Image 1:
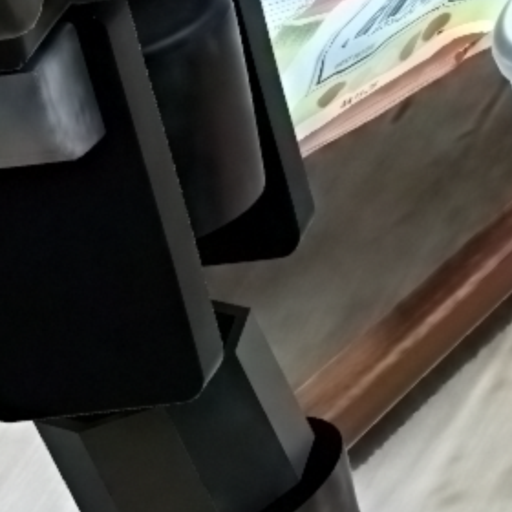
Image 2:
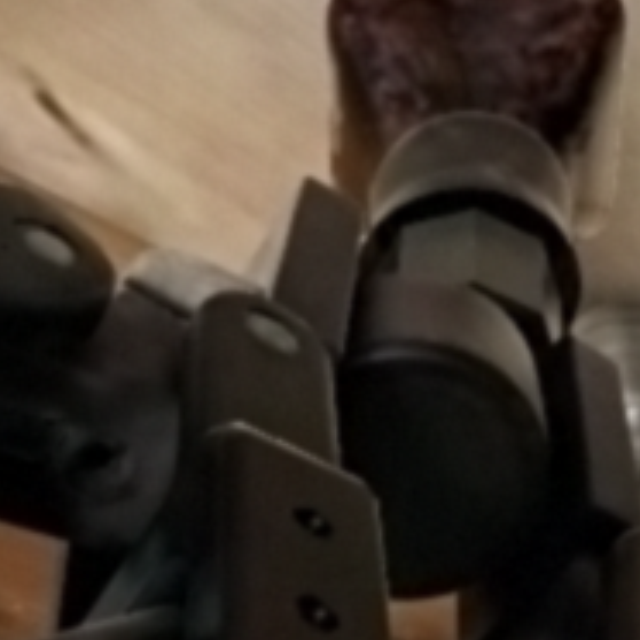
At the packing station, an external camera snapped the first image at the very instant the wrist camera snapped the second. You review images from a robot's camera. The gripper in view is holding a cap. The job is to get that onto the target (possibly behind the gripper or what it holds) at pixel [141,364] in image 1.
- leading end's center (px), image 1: (121, 208)
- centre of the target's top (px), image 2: (462, 365)
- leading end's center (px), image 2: (406, 395)
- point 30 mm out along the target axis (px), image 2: (454, 558)
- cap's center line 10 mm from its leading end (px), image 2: (406, 440)
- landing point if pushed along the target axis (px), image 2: (412, 324)
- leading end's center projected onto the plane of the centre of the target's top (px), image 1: (178, 319)
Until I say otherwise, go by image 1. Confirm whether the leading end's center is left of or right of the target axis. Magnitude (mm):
4.8 mm right
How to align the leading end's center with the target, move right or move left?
left
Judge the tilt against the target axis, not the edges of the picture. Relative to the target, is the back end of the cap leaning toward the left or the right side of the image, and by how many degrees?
Toward the right side, 13 degrees
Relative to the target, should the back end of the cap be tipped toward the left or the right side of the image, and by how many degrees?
Toward the left side, 13 degrees
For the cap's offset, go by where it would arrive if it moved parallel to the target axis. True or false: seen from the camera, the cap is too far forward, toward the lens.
False
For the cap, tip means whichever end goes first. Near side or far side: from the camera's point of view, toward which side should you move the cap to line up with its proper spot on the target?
Near side
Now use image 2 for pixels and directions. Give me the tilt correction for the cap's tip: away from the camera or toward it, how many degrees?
Toward the camera, 13°
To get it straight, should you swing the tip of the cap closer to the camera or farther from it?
closer
